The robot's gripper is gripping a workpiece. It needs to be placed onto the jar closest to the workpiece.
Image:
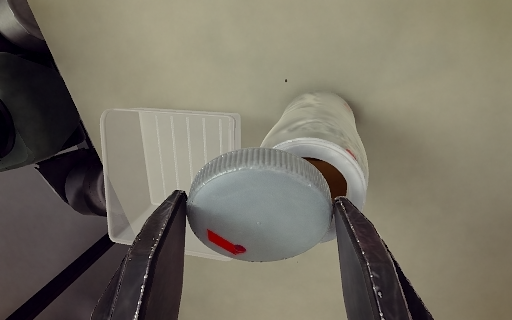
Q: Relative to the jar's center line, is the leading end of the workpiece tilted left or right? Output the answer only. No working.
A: Left
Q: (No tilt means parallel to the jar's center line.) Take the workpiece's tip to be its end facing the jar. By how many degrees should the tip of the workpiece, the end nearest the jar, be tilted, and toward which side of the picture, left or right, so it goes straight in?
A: 14° to the right
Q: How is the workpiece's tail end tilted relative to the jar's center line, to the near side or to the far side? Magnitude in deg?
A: 15° to the far side
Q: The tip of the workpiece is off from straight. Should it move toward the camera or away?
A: away
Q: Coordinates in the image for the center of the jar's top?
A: (305, 197)
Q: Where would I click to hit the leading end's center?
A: (259, 202)
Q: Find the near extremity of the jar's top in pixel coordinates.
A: (322, 146)
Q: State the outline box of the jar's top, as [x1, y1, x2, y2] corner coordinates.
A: [250, 144, 364, 245]
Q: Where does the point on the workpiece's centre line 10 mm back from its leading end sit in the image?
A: (258, 224)
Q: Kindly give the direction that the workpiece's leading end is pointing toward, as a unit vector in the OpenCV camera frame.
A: [0.04, -0.62, 0.78]
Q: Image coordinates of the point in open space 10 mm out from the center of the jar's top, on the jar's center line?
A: (302, 210)
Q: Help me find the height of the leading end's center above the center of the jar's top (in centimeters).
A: 1.1
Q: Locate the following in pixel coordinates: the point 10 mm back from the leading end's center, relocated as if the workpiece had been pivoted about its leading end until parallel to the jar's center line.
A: (253, 217)
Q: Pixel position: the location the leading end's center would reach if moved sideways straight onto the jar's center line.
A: (302, 211)
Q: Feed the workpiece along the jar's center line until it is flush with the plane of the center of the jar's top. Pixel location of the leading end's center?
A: (265, 189)
